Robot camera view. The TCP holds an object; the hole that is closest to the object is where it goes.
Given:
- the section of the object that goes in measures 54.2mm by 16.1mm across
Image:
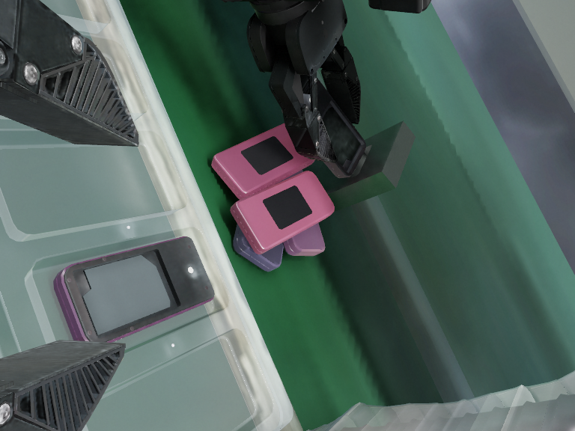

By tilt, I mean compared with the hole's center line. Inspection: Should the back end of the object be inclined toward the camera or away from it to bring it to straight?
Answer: The back end should be inclined 10° away from the camera.

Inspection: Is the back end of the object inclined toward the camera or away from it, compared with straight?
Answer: The back end is inclined 10° toward the camera.

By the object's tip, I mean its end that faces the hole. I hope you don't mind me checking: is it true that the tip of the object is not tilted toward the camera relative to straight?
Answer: Yes

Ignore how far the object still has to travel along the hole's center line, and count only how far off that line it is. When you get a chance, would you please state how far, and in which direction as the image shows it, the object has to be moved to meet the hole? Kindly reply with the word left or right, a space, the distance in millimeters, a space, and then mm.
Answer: right 6.0 mm

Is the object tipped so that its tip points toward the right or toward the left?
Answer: Its tip points toward the left.

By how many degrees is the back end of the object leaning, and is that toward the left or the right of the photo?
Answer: 2°, toward the right.

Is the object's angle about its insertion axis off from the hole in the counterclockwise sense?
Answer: No.

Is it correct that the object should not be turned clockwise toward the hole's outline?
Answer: Yes
